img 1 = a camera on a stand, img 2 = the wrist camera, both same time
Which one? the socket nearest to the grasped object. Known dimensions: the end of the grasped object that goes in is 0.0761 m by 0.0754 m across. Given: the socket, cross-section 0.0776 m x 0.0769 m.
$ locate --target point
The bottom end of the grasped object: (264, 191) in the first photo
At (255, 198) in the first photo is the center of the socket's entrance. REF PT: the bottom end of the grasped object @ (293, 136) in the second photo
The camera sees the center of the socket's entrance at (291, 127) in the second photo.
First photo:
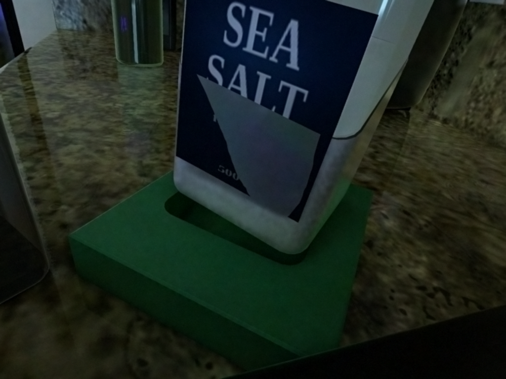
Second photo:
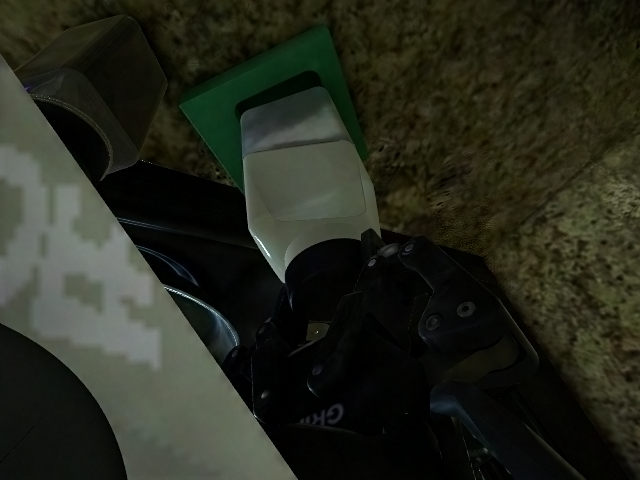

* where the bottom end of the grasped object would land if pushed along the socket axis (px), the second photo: (292, 132)
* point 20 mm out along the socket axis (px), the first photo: (260, 168)
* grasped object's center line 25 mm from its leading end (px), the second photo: (298, 152)

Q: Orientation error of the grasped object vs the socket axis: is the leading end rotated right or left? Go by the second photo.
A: left

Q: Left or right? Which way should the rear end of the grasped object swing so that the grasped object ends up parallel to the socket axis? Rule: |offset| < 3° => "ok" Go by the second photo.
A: ok
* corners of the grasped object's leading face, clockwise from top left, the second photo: (237, 112), (324, 82), (341, 156), (268, 180)

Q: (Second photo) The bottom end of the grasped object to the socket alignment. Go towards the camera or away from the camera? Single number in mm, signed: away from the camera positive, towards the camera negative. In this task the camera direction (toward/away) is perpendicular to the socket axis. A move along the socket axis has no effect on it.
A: -4.6

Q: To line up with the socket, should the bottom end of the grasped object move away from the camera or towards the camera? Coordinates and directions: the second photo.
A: towards
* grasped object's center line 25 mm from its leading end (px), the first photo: (275, 151)
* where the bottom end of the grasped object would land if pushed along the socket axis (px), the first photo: (262, 202)

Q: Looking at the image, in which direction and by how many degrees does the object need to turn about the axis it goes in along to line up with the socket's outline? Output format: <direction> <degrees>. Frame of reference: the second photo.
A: counterclockwise 7

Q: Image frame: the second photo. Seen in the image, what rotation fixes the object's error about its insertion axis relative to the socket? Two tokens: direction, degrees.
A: anticlockwise 7
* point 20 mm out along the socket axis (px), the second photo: (293, 138)
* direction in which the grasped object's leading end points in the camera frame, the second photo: [-0.20, -0.73, 0.65]

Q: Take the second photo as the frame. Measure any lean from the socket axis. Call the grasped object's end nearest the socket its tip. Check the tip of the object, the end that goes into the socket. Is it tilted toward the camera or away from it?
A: Toward the camera

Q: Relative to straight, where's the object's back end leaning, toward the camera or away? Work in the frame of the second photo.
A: It's leaning away from the camera.
